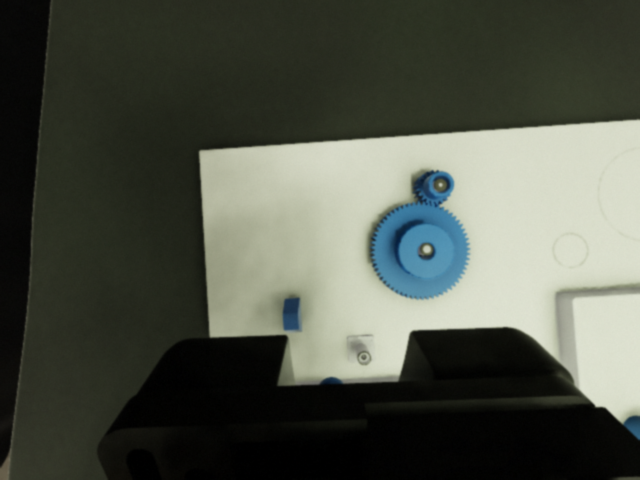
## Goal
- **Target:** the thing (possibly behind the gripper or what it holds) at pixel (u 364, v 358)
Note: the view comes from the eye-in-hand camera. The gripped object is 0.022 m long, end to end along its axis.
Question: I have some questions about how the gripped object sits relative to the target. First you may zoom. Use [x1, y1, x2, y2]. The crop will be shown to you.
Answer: [290, 330, 410, 450]
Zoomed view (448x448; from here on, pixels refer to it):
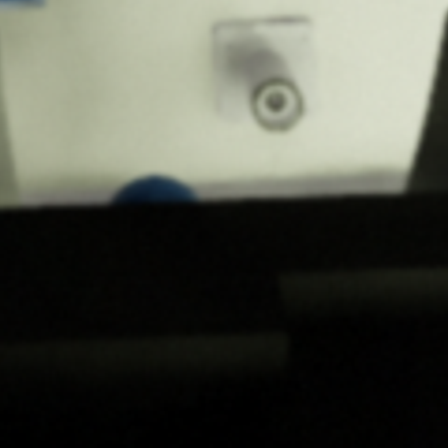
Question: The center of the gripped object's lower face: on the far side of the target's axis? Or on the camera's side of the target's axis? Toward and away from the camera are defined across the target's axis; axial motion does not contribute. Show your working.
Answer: Leading end at [155, 224], target at [277, 106]
Gap along the axis ≈ 23.9 mm
Pushed straight on, it lands at [152, 150]
Its miss has a component of 20.3 px away from the camera
Scale that way ≈ 6.19 px/mm
Offset = 20.3 / 6.19 = 3.3 mm
Answer: Far side
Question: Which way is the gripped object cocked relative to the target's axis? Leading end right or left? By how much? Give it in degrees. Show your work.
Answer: Leading end at [155, 224]
10 mm back along its center line: [159, 267]
If it were straight, that would be at [157, 262]
The difference has a component of 1.2 px right
At about 7.6 px/mm, that's 1.2 / 7.6 = 0.2 mm
Its rear end leans asin(0.2 / 10) = 1° that way, so its leading end points left
Answer: 1° left
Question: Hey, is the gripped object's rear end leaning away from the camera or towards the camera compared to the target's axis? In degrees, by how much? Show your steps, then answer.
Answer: If it were straight, the gripped object would be seen about 27° from end-on
It's seen about 31° from end-on
Its rear end leans 31 - 27 = 4° away from the camera, so its leading end points towards the camera
Answer: 4° away
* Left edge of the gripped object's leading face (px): [104, 234]
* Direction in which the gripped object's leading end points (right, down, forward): [-0.01, -0.05, 1.00]
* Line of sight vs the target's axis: 22°
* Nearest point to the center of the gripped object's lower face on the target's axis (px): [301, 173]
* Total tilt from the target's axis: 4°
